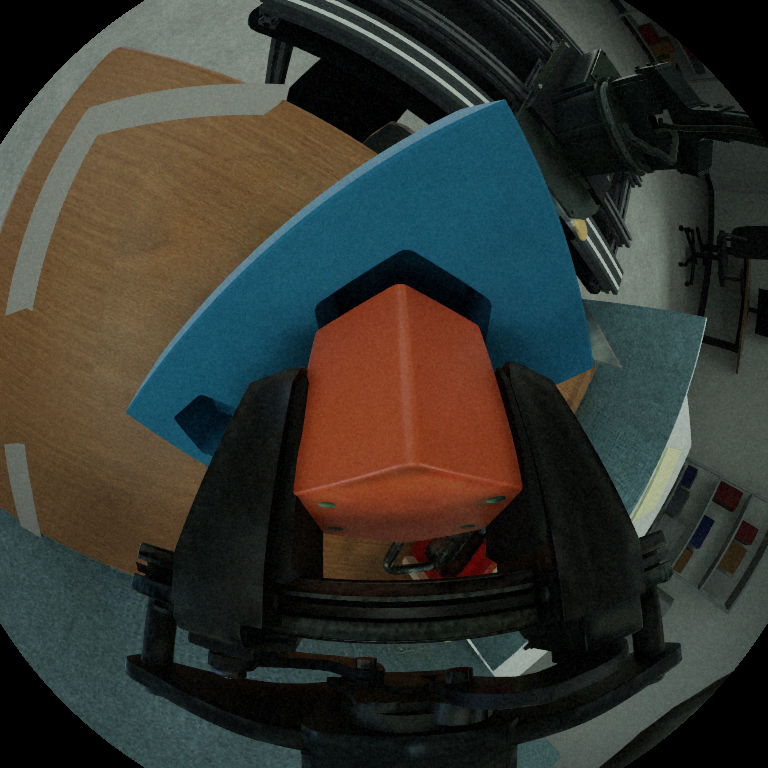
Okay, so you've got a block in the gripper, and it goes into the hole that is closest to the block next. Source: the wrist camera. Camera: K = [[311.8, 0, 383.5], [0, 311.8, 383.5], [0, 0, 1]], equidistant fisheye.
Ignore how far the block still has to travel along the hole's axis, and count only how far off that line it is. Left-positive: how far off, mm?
1.9 mm
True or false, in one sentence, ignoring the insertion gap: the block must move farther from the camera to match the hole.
False, it must not move farther from the camera.
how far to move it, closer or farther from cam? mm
closer, 4.3 mm
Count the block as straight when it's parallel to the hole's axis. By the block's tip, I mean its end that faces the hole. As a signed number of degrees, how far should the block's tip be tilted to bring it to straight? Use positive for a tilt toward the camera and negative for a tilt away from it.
-3.5°
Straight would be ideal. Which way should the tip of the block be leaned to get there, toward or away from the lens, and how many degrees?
Away from the lens, 3.5°
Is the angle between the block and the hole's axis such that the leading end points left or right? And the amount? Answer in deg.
0.0°
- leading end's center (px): [400, 360]
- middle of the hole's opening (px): [406, 342]
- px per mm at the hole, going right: 4.1
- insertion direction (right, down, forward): [0.00, -0.72, 0.70]
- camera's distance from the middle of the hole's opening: 7.6 cm
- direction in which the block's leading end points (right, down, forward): [0.00, -0.76, 0.65]
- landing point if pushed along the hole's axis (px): [400, 355]
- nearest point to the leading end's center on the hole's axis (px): [407, 347]
